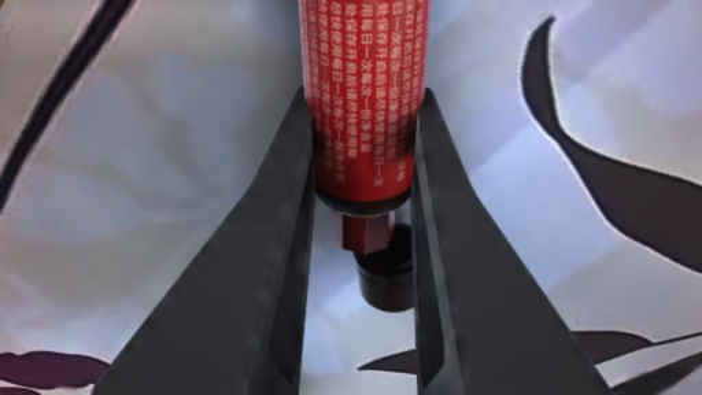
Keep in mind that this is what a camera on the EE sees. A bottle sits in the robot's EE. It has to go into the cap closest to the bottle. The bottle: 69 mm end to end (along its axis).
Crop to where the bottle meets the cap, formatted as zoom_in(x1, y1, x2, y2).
zoom_in(240, 80, 540, 380)
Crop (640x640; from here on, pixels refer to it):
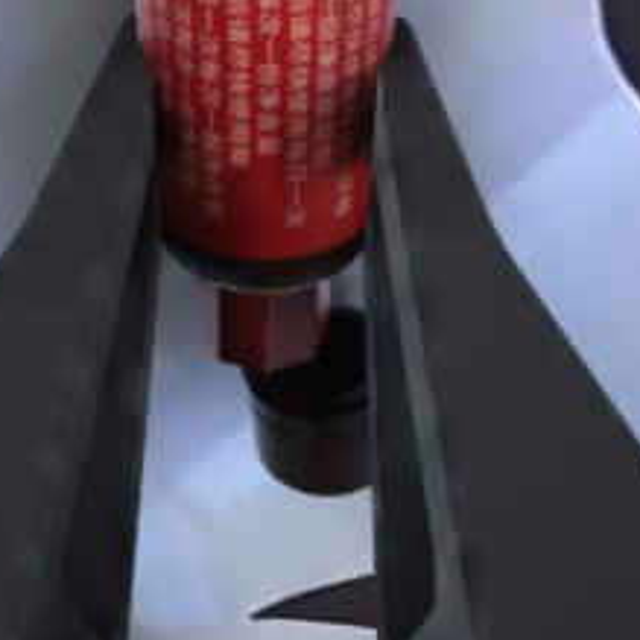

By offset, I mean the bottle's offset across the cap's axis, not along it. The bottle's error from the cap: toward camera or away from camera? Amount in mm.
Toward camera, 1.2 mm.

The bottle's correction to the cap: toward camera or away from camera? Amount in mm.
Away from camera, 1.2 mm.

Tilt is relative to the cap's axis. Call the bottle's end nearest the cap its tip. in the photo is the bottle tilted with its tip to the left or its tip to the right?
left

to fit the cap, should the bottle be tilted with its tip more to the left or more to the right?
right

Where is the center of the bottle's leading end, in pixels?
(262, 328)

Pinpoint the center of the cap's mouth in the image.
(321, 352)

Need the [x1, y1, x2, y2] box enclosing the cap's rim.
[260, 311, 382, 396]

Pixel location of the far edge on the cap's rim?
(314, 312)

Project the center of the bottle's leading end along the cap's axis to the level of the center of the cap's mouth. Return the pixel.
(268, 366)
